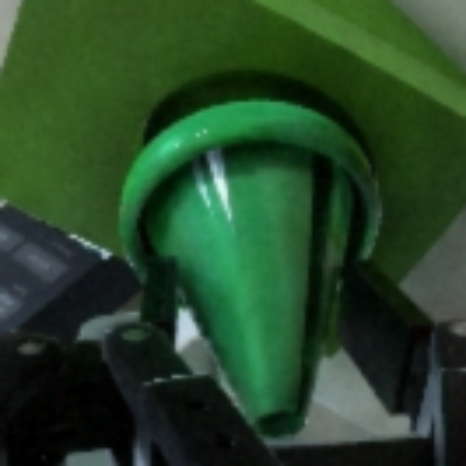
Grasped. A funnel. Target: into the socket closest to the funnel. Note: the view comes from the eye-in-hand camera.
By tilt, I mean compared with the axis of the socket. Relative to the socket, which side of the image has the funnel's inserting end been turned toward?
Left
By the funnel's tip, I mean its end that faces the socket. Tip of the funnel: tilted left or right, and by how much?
Left by 14°
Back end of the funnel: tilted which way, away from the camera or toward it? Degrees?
Away from the camera, 2°
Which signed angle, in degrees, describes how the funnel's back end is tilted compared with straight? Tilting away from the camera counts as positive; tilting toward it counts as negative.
+2°
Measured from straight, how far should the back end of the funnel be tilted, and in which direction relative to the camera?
2°, toward the camera
